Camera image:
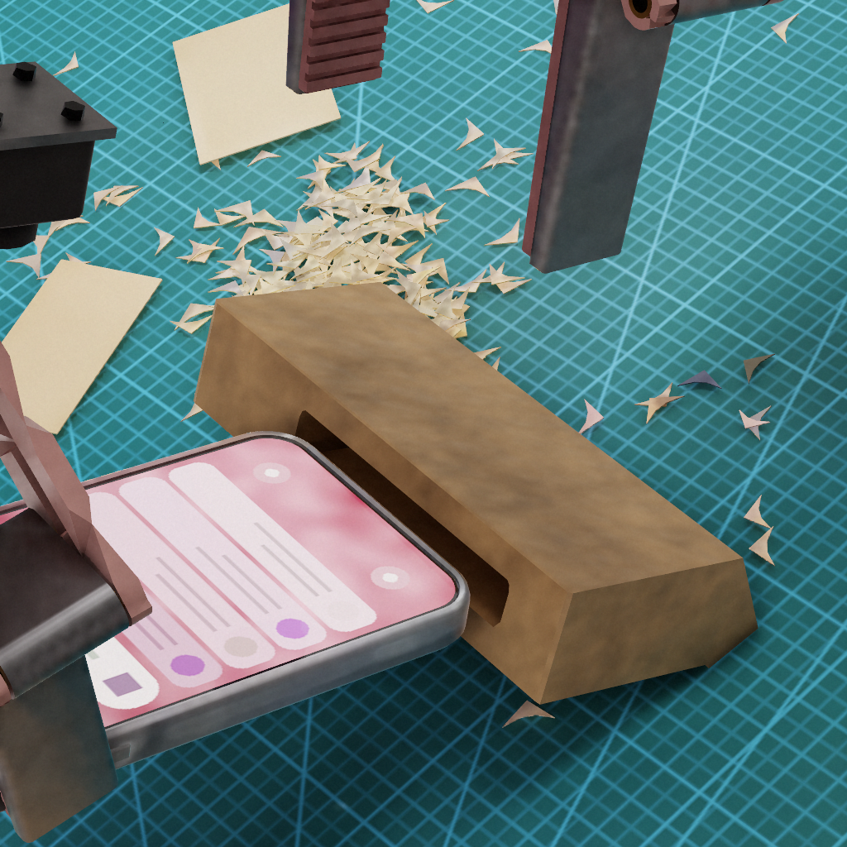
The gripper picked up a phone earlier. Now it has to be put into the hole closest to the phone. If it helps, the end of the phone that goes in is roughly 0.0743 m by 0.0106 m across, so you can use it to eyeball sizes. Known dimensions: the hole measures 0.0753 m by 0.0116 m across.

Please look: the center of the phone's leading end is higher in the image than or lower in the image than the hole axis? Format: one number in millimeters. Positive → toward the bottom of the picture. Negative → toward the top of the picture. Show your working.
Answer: Leading end at [383, 524], hole at [396, 514]
Gap along the axis ≈ 2.6 mm
Pushed straight in, it lands at [392, 522]
Its miss has a component of 7.0 px toward the bottom of the picture
Scale that way ≈ 4.68 px/mm
Offset = 7.0 / 4.68 = 1.5 mm
=> 1.5
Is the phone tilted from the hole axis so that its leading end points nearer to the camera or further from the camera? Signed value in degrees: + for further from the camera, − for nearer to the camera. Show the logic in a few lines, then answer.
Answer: If it were straight, the phone would be seen about 52° from end-on
It's seen about 57° from end-on
Its back end leans 57 - 52 = 5° further from the camera, so its leading end points nearer to the camera
=> -5
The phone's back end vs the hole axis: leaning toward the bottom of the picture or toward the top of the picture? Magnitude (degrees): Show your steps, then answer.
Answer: Leading end at [383, 524]
50 mm back along its center line: [187, 588]
If it were straight, that would be at [190, 558]
The difference has a component of 29.8 px toward the bottom of the picture
At about 4.95 px/mm, that's 29.8 / 4.95 = 6.0 mm
Its back end leans asin(6.0 / 50) = 7° that way, so its leading end points toward the top of the picture
=> down, 7°
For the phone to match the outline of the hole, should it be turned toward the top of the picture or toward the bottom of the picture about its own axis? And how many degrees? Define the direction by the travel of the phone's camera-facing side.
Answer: up, 1°
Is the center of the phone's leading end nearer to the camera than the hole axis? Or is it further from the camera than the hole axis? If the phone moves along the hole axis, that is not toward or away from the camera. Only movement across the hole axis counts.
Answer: further
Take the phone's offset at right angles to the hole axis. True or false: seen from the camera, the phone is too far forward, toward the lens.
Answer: False
